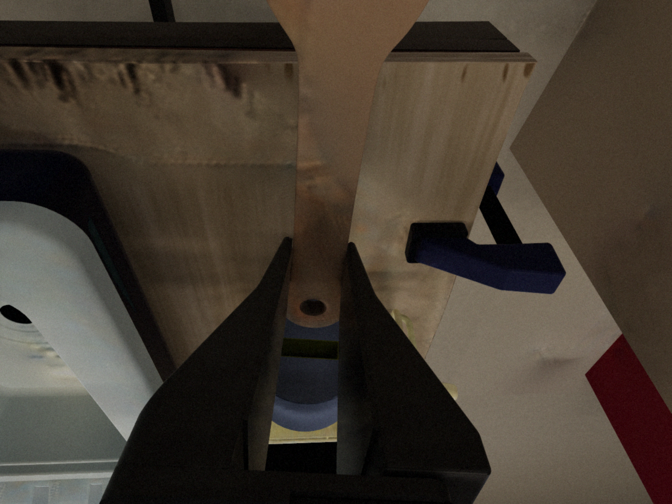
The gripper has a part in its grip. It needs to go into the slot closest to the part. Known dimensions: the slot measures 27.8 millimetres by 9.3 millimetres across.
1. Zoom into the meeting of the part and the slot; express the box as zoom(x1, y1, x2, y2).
zoom(80, 60, 440, 420)
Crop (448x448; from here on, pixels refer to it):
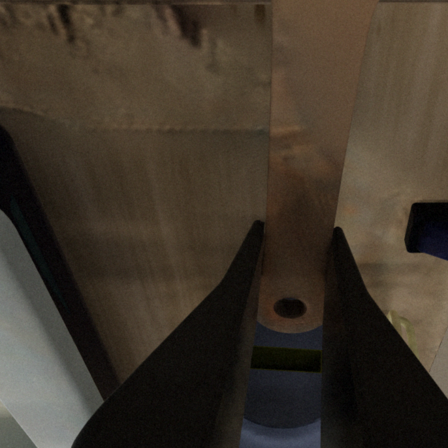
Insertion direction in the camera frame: [-0.09, 0.71, 0.70]
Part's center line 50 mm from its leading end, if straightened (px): (298, 208)
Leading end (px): (288, 324)
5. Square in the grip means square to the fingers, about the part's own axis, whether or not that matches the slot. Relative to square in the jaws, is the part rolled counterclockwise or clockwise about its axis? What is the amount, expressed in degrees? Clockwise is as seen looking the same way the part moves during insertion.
0 deg
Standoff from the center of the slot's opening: 30.4 mm
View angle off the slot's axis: 32 deg
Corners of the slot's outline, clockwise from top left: (248, 346), (321, 350), (320, 372), (245, 367)
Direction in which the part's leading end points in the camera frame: [-0.11, 0.72, 0.69]
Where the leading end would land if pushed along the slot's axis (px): (284, 373)
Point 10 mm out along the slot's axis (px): (285, 343)
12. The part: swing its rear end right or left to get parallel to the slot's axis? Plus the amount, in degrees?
Left, 1 deg
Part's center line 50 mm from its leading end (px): (301, 207)
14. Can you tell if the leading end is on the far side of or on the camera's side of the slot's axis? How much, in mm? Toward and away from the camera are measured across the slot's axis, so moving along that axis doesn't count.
Camera's side, 6.2 mm
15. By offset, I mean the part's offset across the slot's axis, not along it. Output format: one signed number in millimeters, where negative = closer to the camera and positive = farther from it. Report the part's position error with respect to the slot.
-6.2
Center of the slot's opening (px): (284, 359)
